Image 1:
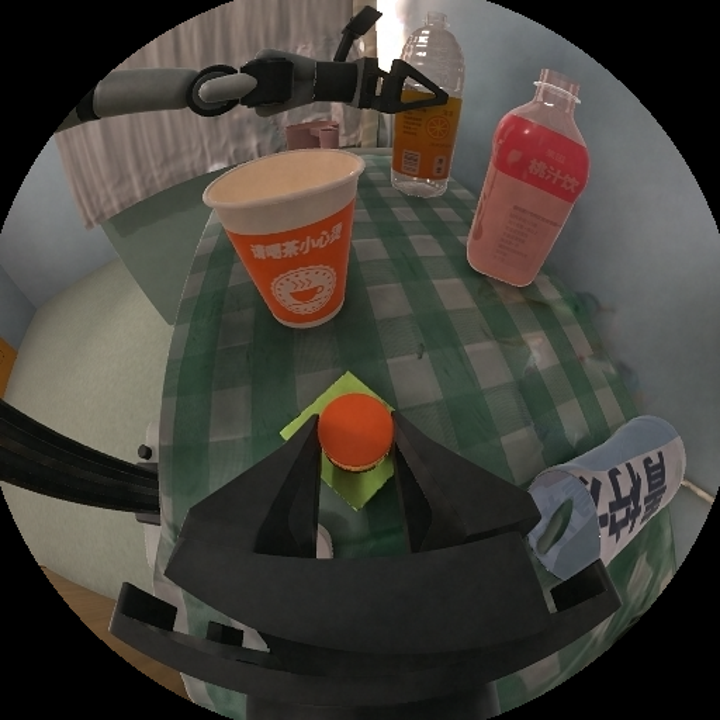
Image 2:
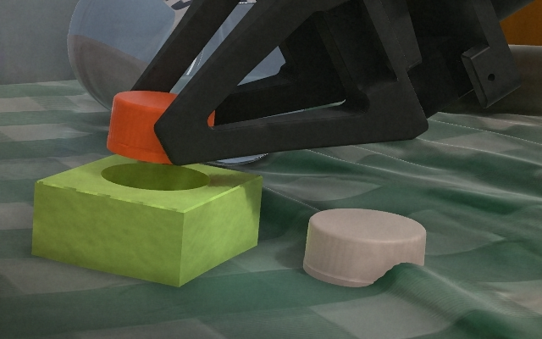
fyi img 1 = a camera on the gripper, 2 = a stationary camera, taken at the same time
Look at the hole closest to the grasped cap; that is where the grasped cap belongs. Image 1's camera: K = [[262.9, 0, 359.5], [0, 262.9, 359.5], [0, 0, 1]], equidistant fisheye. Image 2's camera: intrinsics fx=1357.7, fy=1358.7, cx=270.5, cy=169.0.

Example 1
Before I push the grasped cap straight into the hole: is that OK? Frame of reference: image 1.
No. Swing the grasped cap's back end 2.9 degrees toward the top of the picture, pivoting on its leading end. Then slide it straight in.
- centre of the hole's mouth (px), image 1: (356, 439)
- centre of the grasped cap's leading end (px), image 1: (355, 435)
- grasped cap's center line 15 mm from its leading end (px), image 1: (355, 428)
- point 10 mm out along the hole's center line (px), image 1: (356, 434)
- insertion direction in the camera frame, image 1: [-0.01, 0.51, 0.86]
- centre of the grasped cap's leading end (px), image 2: (158, 151)
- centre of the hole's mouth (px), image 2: (155, 176)
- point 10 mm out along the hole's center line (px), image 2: (157, 145)
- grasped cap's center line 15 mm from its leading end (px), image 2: (164, 105)
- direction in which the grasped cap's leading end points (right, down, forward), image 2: [-0.13, 0.97, 0.22]
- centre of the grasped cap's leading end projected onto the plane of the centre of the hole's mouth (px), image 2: (157, 176)
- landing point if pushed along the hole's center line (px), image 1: (356, 439)
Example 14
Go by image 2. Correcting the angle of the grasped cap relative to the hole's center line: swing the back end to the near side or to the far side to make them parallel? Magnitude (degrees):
near side, 0.8 degrees
